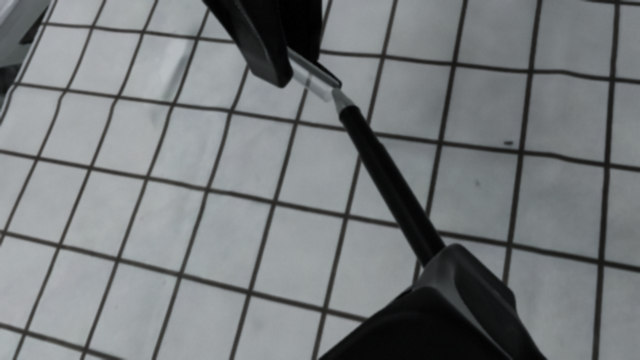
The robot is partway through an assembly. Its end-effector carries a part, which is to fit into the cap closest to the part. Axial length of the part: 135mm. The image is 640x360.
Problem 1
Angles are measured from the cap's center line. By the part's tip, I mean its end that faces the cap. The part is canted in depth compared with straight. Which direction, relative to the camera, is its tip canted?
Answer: Away from the camera
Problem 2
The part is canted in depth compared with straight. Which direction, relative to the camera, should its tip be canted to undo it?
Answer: Toward the camera
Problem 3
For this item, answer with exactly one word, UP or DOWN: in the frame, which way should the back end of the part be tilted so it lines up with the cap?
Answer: UP
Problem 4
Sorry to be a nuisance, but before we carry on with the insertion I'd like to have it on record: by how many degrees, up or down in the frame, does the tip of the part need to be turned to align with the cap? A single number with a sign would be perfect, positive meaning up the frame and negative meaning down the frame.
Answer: -16°
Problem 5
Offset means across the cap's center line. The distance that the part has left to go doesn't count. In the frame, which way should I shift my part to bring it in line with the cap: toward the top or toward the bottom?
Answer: bottom
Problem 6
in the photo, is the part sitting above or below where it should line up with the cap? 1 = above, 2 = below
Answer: 1
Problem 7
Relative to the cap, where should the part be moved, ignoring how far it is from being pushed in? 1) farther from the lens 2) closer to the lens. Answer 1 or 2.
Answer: 1
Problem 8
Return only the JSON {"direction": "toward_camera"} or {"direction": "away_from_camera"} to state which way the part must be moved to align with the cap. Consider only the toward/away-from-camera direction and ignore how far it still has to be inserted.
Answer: {"direction": "away_from_camera"}
